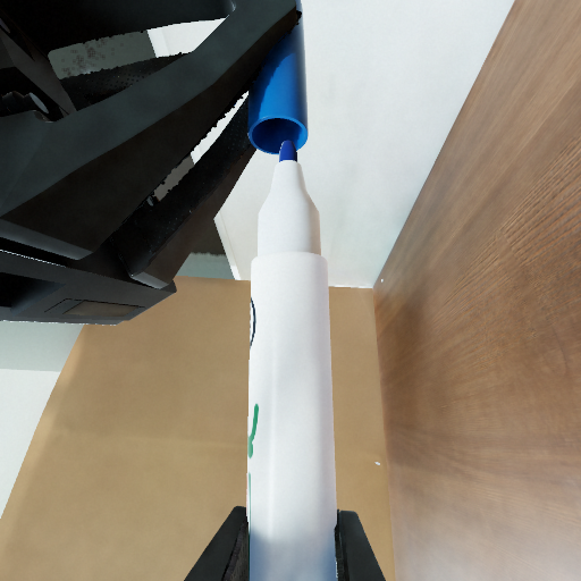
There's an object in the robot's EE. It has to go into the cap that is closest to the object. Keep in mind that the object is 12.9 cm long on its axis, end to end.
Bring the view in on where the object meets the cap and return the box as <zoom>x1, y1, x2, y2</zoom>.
<zoom>150, 0, 460, 310</zoom>
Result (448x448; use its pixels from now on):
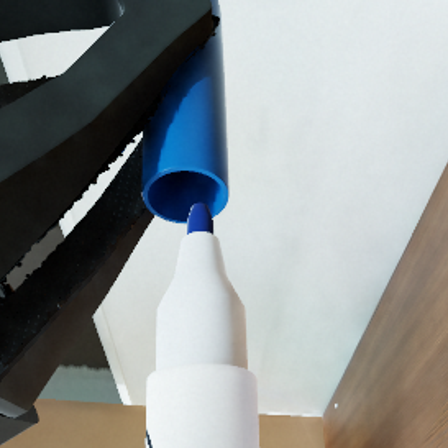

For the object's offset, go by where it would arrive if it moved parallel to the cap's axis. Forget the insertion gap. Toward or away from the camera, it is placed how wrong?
Too much toward the camera

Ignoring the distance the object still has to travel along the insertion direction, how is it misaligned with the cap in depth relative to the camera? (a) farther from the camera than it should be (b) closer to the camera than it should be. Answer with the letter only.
b

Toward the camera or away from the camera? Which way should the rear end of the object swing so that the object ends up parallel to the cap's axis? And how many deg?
away, 1°

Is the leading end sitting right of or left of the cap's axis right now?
right

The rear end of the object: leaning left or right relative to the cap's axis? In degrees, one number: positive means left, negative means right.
0
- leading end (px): [200, 204]
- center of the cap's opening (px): [185, 198]
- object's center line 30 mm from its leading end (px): [201, 396]
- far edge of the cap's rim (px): [186, 221]
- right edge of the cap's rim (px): [224, 198]
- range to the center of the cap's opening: 8.6 cm
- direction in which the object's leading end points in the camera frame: [-0.01, -0.98, 0.17]
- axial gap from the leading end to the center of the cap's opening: 8.0 mm
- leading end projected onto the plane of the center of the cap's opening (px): [199, 157]
